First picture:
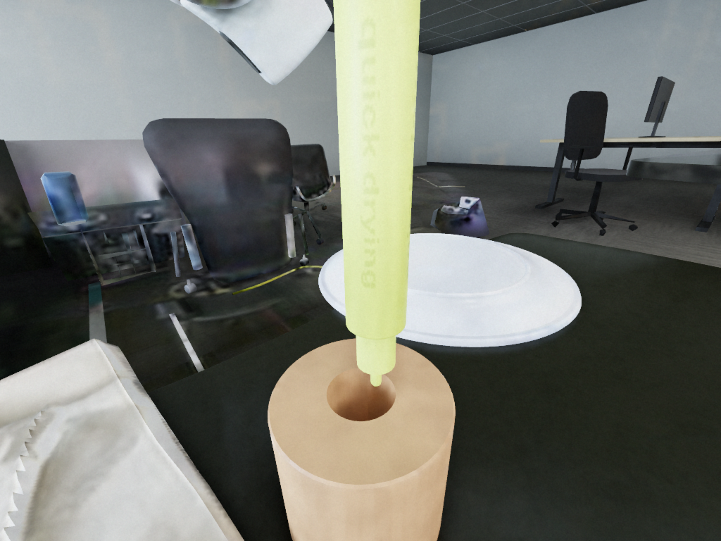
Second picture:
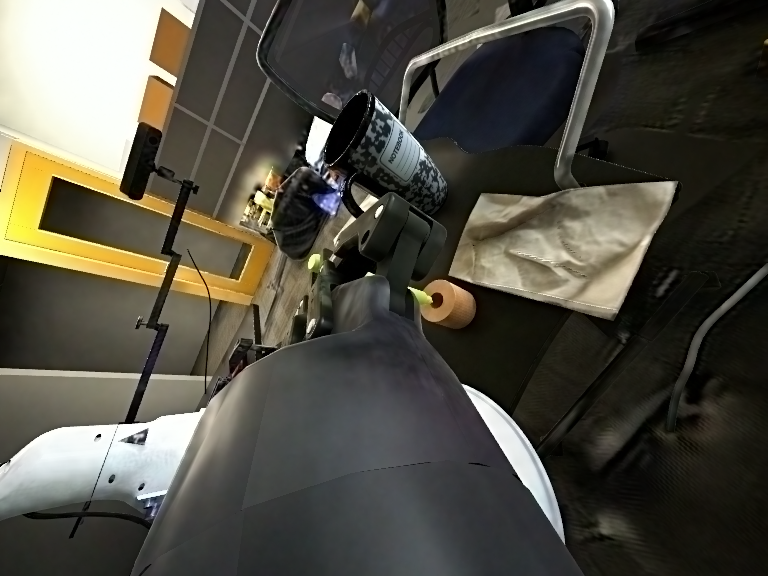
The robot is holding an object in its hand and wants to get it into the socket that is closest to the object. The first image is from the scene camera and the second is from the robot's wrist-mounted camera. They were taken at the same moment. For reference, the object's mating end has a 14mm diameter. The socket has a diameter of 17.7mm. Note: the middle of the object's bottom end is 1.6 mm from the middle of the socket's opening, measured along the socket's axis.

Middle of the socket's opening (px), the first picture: (361, 391)
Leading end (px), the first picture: (376, 385)
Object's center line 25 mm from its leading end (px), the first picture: (375, 296)
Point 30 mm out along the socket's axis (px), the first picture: (357, 286)
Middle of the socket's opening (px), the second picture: (436, 300)
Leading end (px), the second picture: (432, 302)
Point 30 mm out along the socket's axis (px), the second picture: (417, 293)
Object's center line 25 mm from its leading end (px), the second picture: (417, 297)
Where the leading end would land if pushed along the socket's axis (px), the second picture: (433, 302)
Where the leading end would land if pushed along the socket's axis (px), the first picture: (376, 389)

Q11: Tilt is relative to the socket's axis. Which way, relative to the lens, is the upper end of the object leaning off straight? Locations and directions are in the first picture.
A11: Away from the lens

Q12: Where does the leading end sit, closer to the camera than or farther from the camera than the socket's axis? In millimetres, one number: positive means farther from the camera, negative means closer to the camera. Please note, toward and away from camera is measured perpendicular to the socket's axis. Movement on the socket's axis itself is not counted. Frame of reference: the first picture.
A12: +1

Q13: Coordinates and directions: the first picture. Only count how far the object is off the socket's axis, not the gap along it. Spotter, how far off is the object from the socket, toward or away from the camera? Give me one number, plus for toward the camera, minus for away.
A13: -1 mm

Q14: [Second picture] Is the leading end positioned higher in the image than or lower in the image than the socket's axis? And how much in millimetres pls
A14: 3 mm lower

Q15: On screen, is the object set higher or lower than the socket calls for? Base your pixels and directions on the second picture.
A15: lower

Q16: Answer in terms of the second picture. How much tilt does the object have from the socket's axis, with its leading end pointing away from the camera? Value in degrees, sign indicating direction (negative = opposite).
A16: +1

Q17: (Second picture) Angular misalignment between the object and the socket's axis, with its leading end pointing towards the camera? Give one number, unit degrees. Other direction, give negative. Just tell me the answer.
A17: -1
